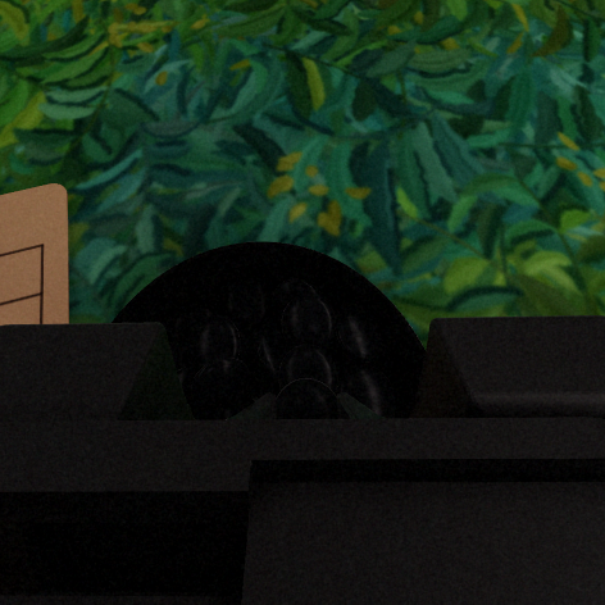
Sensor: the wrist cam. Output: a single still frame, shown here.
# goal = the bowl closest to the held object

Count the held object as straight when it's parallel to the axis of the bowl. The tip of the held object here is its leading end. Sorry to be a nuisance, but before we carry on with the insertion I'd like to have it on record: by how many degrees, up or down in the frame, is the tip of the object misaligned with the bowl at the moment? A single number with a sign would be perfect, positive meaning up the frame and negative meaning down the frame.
-8°

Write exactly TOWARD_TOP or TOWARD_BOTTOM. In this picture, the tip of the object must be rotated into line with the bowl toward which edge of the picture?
TOWARD_TOP

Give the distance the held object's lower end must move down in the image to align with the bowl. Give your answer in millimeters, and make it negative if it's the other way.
5.5

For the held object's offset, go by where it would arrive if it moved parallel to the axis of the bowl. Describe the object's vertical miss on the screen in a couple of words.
Too far up

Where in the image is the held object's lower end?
(307,420)

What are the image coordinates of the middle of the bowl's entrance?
(256,438)

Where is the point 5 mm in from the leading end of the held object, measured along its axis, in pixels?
(307,417)

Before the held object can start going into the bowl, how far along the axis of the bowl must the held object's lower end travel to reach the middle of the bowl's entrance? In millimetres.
Can't tell exactly when looking along the axis: about 3 to 22 mm. A side view would help.

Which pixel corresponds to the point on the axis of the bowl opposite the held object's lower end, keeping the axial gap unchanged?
(253,442)

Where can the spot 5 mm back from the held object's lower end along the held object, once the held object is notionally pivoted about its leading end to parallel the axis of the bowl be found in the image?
(307,420)

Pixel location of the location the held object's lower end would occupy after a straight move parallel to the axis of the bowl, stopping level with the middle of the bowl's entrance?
(305,418)

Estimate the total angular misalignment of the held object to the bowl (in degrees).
9°
